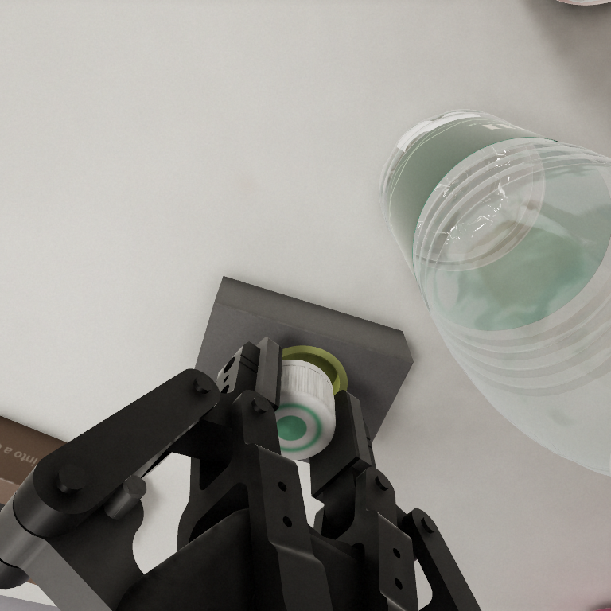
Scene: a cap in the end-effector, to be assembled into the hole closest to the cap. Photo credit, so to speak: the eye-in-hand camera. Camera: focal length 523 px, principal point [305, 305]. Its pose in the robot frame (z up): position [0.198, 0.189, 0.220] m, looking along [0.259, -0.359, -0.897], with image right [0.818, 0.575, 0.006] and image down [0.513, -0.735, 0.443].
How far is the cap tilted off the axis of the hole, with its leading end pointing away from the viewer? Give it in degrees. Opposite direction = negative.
-1
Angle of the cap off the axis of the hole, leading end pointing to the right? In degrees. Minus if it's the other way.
1
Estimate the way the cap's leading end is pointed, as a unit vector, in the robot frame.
[0.00, 0.01, -1.00]
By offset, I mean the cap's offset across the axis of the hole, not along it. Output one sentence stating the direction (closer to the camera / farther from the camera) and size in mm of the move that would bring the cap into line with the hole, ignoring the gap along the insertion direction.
Move it 16.1 mm farther from the camera.
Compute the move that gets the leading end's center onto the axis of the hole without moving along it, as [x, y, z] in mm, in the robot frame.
[12.2, -11.1, 0.0]
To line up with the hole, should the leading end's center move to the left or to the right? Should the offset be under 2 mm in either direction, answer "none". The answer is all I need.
Right
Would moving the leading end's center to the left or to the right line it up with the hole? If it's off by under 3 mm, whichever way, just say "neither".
Right
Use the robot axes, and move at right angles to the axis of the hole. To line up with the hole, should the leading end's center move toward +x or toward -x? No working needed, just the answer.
+x
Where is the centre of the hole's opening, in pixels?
[302, 384]
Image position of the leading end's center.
[292, 393]
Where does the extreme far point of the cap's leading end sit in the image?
[292, 425]
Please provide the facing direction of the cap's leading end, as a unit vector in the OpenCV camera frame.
[0.00, -0.45, 0.89]
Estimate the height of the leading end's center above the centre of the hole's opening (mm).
28.7
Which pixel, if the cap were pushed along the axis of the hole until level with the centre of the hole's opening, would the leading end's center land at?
[293, 352]
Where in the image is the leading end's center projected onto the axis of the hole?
[302, 427]
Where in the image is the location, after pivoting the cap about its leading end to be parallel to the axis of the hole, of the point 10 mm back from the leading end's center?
[292, 410]
